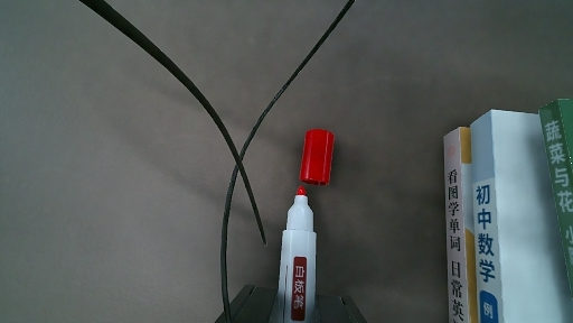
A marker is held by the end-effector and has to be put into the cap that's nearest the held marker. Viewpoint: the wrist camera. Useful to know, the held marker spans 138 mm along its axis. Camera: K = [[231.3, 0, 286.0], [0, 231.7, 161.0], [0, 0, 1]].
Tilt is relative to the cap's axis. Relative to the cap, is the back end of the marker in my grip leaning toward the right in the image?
Yes
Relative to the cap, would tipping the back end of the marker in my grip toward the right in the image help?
No
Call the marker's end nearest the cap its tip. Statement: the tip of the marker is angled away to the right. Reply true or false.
false
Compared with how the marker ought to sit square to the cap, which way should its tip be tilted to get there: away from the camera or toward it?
Toward it
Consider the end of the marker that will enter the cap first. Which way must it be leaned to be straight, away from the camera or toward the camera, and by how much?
Toward the camera, 11°
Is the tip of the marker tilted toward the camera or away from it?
away
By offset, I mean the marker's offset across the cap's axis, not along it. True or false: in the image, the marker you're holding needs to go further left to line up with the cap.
False
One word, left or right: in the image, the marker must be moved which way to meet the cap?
right
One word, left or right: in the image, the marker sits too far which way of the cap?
left
